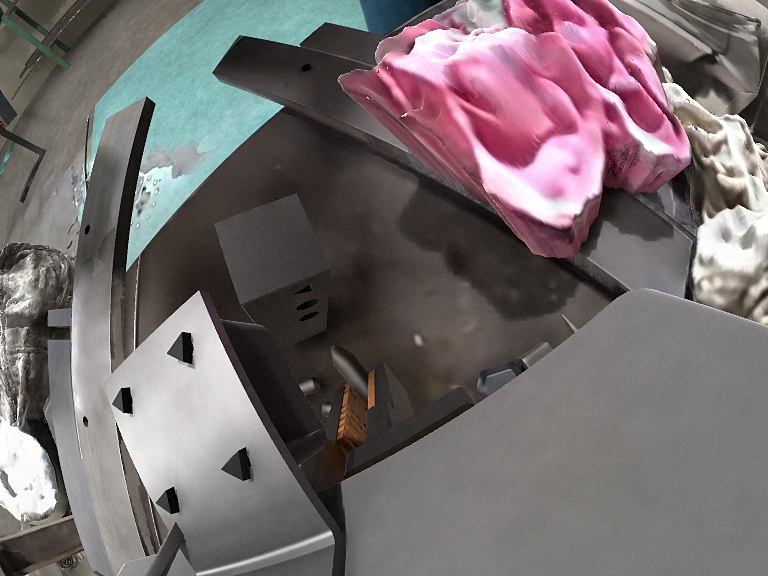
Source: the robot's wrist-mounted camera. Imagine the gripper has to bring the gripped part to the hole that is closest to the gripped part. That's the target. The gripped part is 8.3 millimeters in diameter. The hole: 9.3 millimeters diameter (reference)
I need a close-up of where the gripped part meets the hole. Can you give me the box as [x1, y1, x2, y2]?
[230, 260, 410, 440]
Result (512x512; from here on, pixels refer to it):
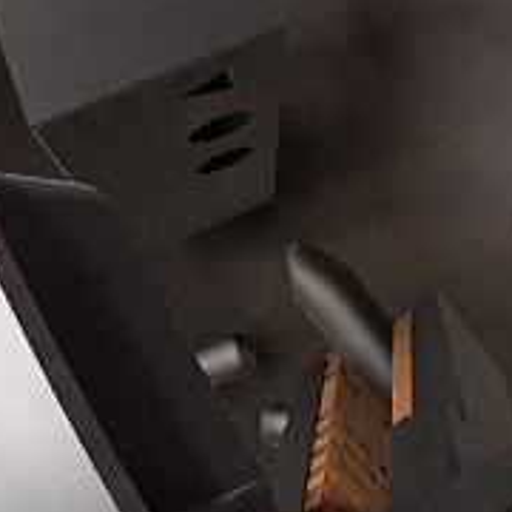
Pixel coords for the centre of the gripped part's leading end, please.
(293, 245)
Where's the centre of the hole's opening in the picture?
(220, 127)
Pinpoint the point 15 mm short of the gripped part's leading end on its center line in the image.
(364, 333)
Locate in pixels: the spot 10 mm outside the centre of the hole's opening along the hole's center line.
(250, 195)
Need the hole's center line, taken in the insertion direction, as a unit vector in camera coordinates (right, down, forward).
[-0.44, -0.87, 0.22]
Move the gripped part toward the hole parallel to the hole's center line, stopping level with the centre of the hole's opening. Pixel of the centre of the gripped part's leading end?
(235, 116)
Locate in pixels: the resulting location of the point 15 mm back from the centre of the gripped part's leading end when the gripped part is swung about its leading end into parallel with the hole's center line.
(343, 352)
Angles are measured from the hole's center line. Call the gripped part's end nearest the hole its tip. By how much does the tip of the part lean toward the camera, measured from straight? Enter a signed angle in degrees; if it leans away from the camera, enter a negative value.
19°
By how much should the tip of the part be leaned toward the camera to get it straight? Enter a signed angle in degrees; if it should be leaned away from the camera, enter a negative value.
-19°
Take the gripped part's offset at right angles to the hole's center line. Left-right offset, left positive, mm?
-2 mm
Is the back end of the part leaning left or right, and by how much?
Right, 13°
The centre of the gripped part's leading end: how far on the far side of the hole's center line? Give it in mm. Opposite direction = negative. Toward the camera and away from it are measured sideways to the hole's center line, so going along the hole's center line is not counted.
-2
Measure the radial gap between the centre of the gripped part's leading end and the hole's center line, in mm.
3
